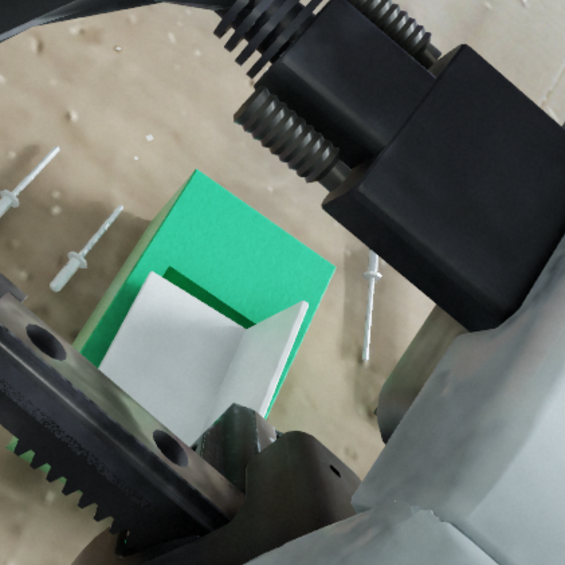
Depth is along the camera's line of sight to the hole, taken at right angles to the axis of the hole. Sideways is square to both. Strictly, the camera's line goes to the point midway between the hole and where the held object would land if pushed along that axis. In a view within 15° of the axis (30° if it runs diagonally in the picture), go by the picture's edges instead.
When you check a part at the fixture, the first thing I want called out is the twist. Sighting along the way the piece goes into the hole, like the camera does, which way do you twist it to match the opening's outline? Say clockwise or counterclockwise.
clockwise
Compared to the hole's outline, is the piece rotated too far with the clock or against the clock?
against
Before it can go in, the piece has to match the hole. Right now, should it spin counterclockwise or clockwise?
clockwise
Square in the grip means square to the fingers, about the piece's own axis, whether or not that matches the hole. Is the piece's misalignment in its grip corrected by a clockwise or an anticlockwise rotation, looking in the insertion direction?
Clockwise
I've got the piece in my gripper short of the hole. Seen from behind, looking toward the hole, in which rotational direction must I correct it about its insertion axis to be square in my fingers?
Clockwise
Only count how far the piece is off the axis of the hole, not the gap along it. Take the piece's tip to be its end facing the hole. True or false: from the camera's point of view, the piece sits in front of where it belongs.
True
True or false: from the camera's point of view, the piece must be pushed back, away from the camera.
True
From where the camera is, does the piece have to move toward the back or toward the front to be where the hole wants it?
back
